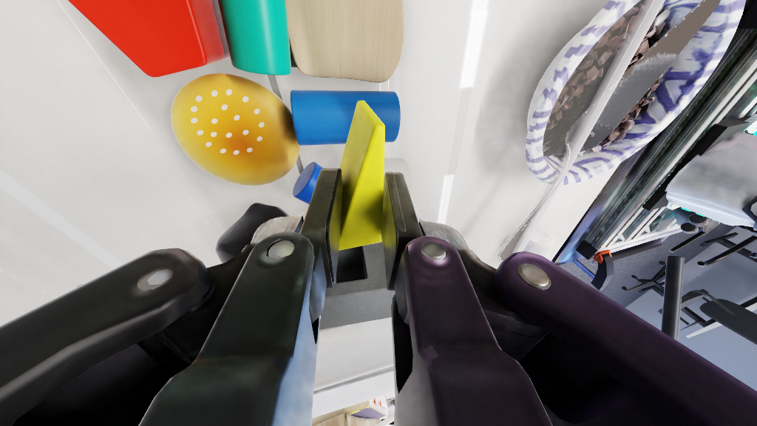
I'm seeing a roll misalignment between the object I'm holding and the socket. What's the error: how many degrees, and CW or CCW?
4° CCW
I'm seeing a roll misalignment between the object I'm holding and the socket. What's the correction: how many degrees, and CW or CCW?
4° CW
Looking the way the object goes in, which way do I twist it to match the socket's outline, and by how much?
Clockwise, 4°
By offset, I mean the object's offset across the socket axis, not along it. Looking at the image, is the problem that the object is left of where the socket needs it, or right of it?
It's right of it.
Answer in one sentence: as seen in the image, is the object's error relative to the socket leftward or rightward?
Its error is rightward.
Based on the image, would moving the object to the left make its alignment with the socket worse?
No
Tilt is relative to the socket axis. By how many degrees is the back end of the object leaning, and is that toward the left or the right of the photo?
2°, toward the left.
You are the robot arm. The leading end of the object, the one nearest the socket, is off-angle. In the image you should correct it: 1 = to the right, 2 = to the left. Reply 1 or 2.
2
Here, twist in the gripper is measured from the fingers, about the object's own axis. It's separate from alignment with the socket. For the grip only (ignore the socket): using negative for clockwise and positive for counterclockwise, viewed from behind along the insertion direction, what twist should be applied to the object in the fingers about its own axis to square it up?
-11°
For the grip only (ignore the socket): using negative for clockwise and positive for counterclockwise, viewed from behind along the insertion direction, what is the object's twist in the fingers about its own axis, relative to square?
11°
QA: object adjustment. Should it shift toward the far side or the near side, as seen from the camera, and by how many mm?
Far side, 18.5 mm
